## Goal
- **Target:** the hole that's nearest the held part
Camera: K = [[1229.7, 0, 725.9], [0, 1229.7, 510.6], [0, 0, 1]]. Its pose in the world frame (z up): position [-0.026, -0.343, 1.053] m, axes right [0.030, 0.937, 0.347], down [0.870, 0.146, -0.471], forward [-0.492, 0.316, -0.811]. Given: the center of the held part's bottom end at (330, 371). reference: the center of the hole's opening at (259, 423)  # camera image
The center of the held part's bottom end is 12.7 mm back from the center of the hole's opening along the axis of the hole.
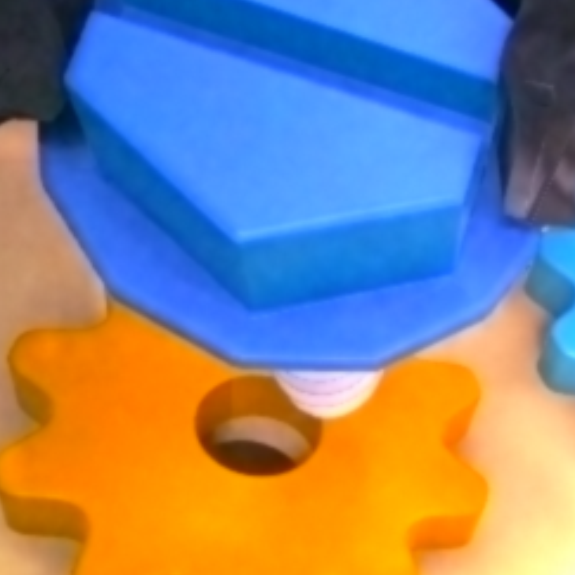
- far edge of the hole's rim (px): (265, 374)
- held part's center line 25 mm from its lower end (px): (321, 277)
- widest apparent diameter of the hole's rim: 128 px
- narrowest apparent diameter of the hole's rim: 100 px
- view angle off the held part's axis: 19°
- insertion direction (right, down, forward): [-0.35, 0.47, 0.81]
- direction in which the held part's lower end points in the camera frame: [-0.27, 0.22, 0.94]
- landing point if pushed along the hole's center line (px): (320, 433)
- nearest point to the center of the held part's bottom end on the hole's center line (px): (264, 360)
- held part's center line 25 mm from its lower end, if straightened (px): (353, 216)
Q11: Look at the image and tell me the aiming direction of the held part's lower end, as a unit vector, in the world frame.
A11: [-0.27, 0.07, -0.96]
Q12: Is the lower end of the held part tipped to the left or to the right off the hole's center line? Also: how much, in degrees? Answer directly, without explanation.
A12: right, 5°
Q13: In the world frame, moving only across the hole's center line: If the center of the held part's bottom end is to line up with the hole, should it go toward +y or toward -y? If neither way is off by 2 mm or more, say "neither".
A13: -y
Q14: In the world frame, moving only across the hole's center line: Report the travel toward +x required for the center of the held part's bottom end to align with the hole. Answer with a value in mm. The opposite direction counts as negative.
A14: 0.0
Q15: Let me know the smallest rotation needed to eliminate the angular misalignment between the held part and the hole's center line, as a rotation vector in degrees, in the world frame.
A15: [-4, -16, 0]
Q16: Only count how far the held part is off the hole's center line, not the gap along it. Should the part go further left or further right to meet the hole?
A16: left
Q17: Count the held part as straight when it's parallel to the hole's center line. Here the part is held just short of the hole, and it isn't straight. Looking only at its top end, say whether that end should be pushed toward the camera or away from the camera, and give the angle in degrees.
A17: Away from the camera, 16°
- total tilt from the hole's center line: 16°
